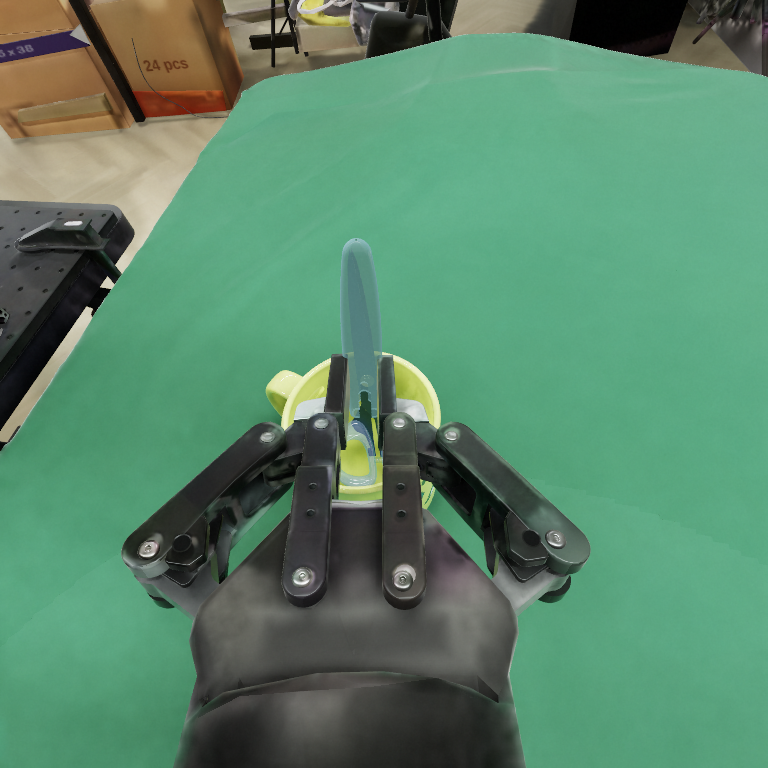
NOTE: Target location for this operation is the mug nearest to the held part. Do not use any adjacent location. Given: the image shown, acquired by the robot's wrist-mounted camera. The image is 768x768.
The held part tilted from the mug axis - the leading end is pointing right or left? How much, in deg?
6° left
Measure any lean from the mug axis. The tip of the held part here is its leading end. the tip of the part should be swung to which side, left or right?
right
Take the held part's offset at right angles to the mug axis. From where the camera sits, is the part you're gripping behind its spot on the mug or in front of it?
In front
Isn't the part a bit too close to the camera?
Yes
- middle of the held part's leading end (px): (365, 412)
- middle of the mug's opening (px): (359, 414)
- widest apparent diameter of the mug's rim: 149 px
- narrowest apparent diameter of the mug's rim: 130 px
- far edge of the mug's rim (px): (343, 356)
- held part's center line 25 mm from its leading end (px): (364, 388)
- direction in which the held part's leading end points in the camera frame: [-0.01, 0.53, 0.85]
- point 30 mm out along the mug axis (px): (351, 384)
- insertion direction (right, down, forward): [0.09, 0.53, 0.84]
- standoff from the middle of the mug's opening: 1.7 mm
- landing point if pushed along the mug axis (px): (365, 414)
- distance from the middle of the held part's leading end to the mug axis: 3.4 mm
